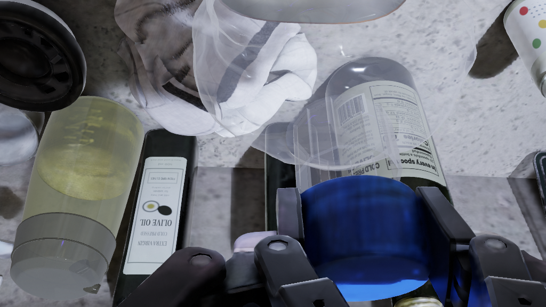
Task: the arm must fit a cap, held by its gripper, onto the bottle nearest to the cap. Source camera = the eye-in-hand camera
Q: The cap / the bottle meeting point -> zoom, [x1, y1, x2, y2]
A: [220, 60, 450, 290]
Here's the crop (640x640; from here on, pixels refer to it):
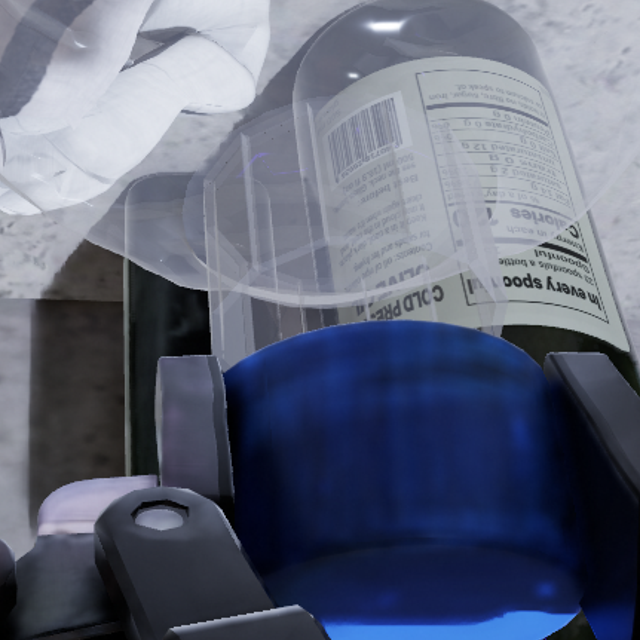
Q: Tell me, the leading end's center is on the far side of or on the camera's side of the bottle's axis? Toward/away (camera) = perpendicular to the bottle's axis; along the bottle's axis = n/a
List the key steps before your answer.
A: Leading end at (371, 405), bottle at (357, 331)
Gap along the axis ≈ 7.4 mm
Pushed straight on, it lands at (364, 357)
Its miss has a component of 26.2 px away from the camera
Scale that way ≈ 4.87 px/mm
Offset = 26.2 / 4.87 = 5.4 mm
Final answer: far side
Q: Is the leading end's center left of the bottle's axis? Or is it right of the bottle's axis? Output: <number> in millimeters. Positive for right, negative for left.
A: 0.4
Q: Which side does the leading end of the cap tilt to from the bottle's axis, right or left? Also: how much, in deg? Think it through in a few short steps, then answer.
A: Leading end at (371, 405)
20 mm back along its center line: (389, 562)
If it were straight, that would be at (393, 552)
The difference has a component of 4.9 px left
At about 8.97 px/mm, that's 4.9 / 8.97 = 0.5 mm
Its back end leans asin(0.5 / 20) = 1° that way, so its leading end points right
Final answer: right, 1 deg
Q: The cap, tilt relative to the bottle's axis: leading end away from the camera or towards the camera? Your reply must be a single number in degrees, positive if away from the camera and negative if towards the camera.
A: -7
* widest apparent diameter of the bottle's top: 298 px
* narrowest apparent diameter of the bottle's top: 179 px
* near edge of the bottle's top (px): (342, 233)
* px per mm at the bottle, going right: 8.3
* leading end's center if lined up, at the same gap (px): (364, 380)
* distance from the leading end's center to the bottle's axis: 5.4 mm
